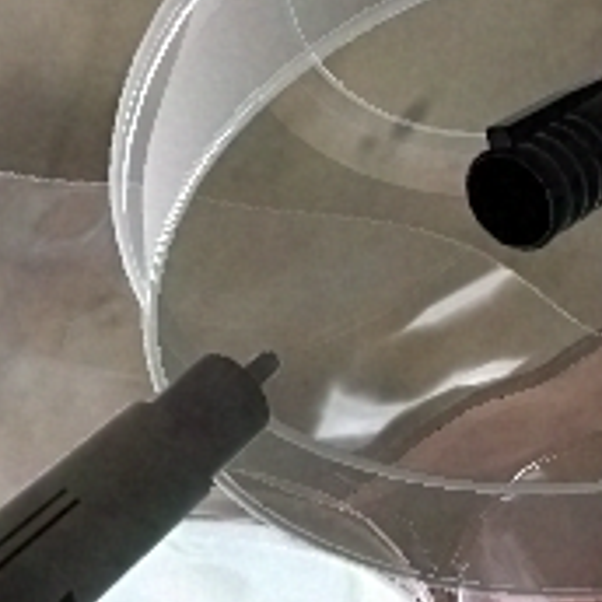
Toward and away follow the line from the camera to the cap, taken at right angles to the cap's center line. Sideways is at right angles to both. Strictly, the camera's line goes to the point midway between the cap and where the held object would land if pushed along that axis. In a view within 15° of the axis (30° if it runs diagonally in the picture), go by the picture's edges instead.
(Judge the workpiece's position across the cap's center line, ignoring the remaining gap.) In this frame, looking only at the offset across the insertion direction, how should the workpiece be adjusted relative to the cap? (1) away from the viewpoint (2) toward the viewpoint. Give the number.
2
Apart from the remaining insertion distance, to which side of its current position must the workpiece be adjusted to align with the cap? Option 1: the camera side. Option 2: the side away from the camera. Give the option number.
1
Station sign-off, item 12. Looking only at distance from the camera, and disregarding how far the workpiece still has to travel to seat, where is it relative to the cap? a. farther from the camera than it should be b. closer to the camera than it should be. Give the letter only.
a
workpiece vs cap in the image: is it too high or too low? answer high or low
low
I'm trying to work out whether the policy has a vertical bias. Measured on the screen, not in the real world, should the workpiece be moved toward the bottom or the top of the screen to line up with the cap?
Top
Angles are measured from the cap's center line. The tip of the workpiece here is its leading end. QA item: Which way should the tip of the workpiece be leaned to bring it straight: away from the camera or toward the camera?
The tip should be leaned 4.1° toward the camera.
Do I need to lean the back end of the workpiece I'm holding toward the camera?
No.
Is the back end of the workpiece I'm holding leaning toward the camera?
Yes.
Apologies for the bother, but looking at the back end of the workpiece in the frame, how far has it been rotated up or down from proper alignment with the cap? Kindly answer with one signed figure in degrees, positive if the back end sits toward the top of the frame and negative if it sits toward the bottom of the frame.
-6.7°
